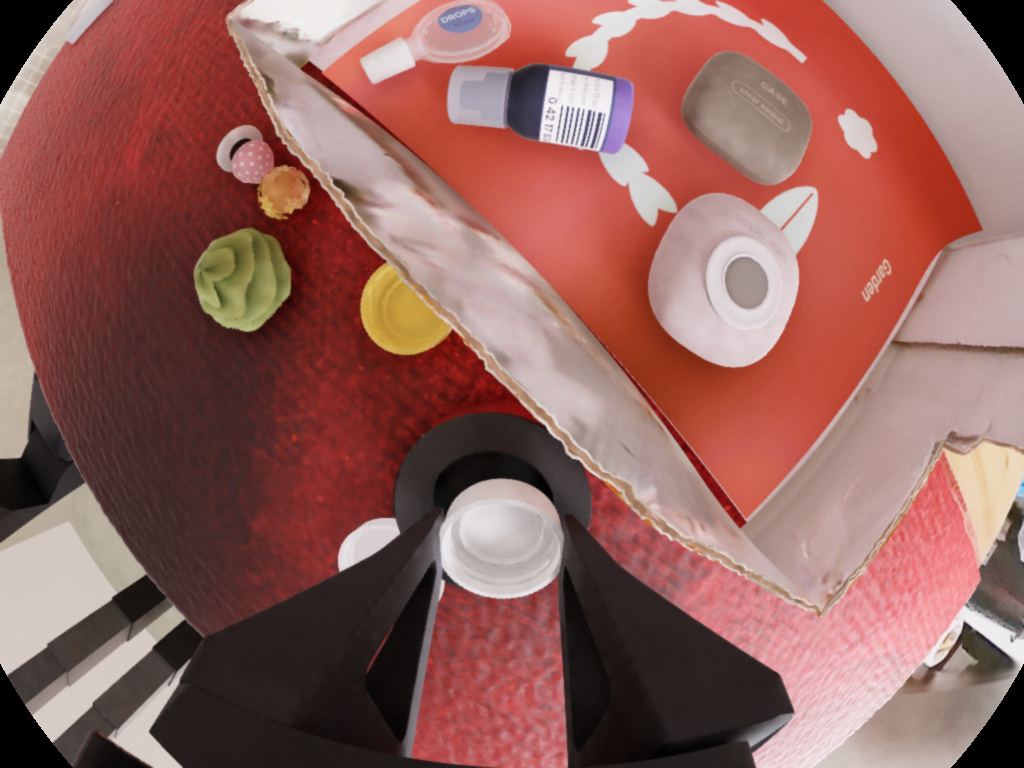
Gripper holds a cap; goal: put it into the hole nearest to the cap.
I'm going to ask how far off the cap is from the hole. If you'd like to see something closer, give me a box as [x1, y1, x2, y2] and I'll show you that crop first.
[390, 380, 620, 610]
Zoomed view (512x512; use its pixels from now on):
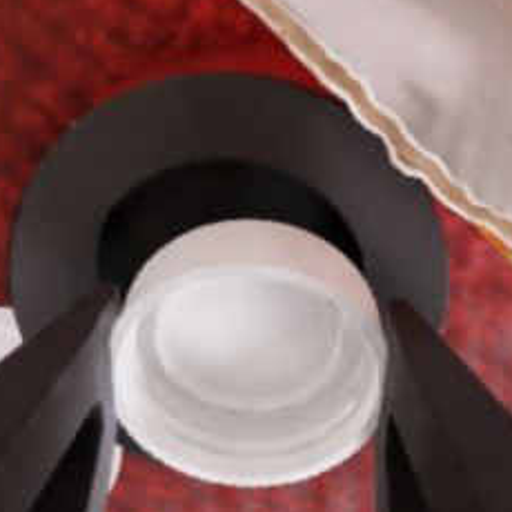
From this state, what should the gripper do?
Swing the cap's back end 8.7° towards the camera, pivoting on its leading end. Shift the cap 4.1 mm left and 2.5 mm towards the camera. Then guide it straight in.
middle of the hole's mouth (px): [225, 294]
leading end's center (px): [251, 323]
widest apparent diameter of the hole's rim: 283 px
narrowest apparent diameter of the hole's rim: 254 px
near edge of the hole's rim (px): [242, 159]
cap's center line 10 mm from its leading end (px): [248, 368]
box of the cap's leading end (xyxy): [128, 215, 376, 417]
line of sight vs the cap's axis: 34.3°
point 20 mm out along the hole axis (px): [213, 362]
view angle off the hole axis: 23.9°
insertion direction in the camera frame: [0.02, -0.09, 1.00]
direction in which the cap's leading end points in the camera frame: [0.02, -0.24, 0.97]
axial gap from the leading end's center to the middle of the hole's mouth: 3.0 mm
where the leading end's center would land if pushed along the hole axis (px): [252, 314]
